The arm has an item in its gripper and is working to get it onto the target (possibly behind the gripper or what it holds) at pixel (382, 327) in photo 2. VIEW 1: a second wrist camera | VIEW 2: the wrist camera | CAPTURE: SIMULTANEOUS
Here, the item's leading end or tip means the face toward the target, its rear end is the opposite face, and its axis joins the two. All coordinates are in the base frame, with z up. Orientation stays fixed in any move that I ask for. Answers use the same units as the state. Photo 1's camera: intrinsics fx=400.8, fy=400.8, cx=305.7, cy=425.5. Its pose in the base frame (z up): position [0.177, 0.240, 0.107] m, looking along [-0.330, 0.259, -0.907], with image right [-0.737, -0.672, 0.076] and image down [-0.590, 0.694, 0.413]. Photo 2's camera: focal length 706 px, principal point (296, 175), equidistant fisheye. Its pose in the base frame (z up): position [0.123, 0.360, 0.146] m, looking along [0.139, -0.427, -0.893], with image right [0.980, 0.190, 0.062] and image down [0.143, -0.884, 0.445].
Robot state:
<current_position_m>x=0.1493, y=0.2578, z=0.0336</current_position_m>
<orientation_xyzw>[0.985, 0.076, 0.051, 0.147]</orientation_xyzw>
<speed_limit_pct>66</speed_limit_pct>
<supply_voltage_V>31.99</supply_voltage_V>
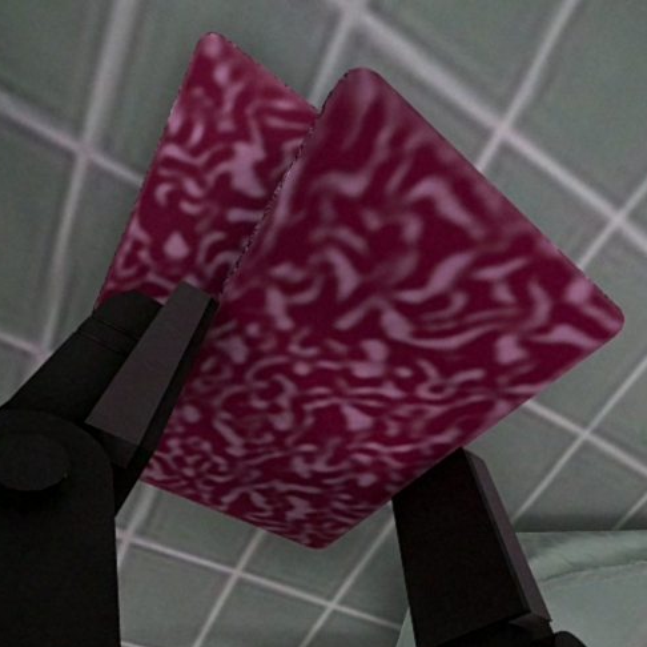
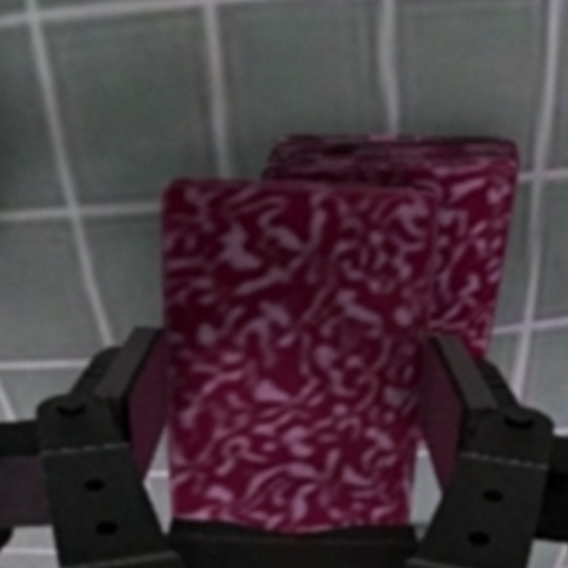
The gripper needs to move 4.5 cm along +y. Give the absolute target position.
x=0.1493, y=0.3028, z=0.0336
